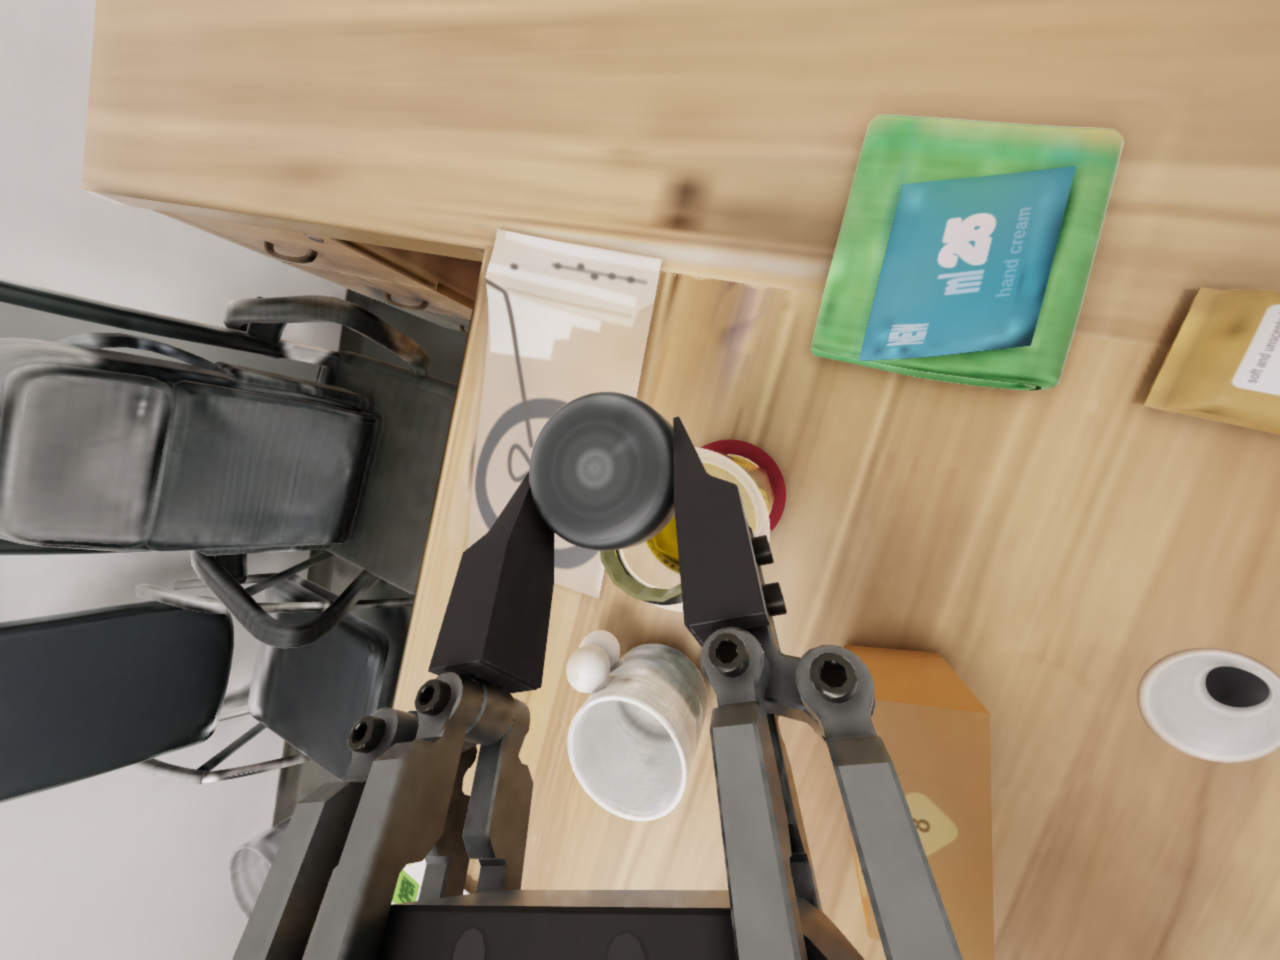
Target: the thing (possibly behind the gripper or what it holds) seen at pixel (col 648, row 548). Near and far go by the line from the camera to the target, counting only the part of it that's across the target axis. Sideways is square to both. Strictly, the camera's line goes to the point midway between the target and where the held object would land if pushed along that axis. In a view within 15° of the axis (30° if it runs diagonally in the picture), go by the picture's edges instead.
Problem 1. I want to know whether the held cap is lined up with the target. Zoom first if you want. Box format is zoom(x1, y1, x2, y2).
zoom(390, 190, 830, 630)
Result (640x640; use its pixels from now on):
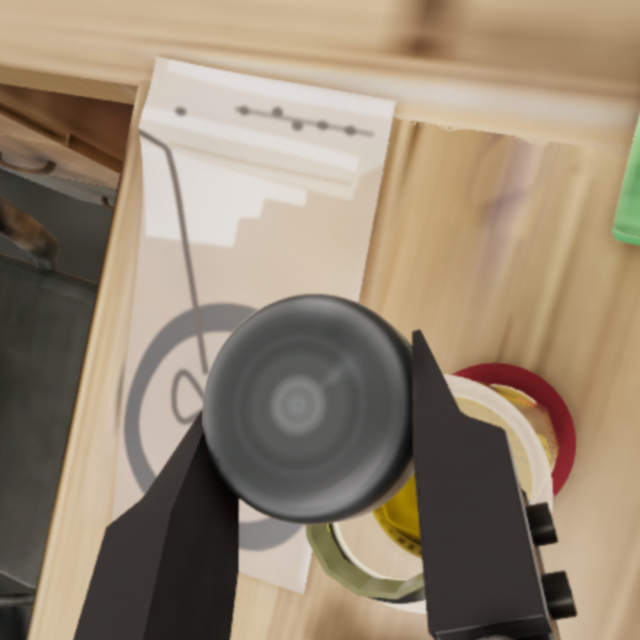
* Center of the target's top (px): (376, 522)
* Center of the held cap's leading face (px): (325, 412)
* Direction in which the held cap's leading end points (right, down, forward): [0.29, 0.08, 0.95]
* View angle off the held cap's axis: 21 deg
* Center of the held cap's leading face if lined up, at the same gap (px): (340, 545)
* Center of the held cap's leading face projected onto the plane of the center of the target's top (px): (363, 409)
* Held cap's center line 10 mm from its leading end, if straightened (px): (304, 414)

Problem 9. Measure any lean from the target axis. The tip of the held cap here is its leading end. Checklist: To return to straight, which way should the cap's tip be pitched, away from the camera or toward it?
The tip should be pitched 4° toward the camera.

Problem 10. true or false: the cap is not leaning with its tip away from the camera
false

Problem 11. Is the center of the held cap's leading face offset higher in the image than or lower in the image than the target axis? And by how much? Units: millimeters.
Higher, 24.5 mm

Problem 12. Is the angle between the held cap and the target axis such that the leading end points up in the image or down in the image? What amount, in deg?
Down, 6 deg

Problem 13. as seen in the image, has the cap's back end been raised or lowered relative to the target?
it's been raised.
